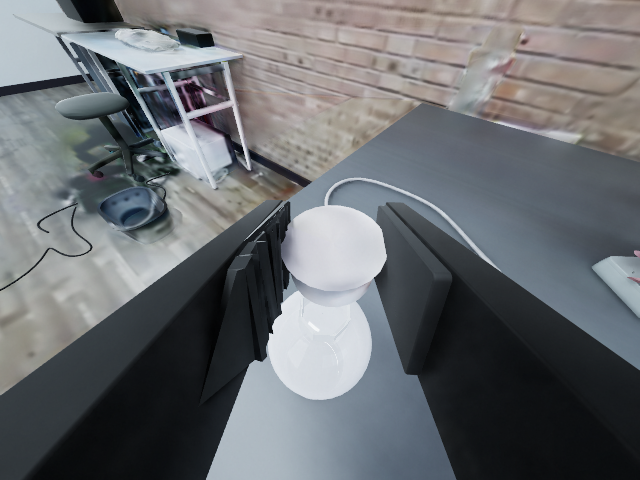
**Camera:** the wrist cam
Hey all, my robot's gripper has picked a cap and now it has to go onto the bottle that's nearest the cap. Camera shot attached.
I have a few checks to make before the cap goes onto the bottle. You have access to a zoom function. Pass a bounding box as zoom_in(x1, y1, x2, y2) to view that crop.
zoom_in(230, 200, 410, 380)
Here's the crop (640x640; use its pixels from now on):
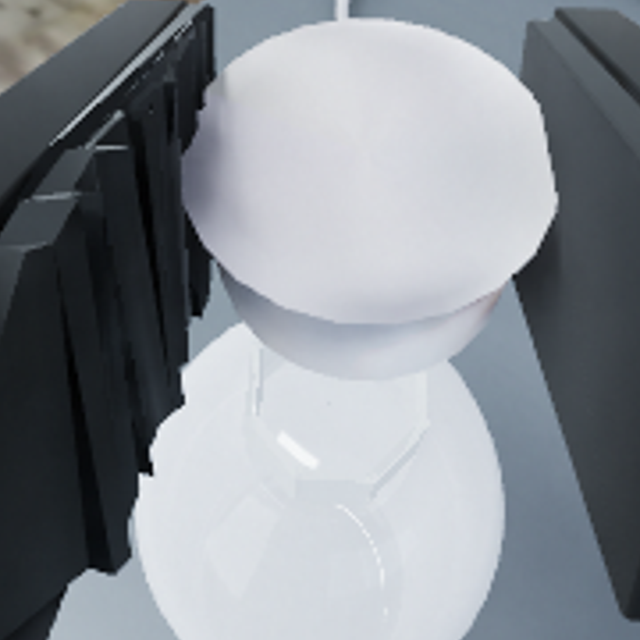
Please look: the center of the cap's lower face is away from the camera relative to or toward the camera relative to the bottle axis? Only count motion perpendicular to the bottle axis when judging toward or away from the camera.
away
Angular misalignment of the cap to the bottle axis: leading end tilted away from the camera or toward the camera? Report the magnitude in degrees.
away, 1 degree
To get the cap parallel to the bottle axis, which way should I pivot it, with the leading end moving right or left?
left
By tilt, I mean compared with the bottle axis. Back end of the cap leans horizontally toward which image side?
Left
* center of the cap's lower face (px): x=361, y=239
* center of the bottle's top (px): x=337, y=384
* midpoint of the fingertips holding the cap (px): x=364, y=130
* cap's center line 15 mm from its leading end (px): x=366, y=157
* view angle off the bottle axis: 20 degrees
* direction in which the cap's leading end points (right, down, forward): [0.02, 0.62, 0.79]
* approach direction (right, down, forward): [-0.04, 0.62, 0.78]
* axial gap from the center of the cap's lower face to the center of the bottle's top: 29.5 mm
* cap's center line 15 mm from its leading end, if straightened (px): x=376, y=156
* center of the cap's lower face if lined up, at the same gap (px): x=355, y=283
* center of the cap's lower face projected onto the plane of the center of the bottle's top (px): x=343, y=346
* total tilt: 3 degrees
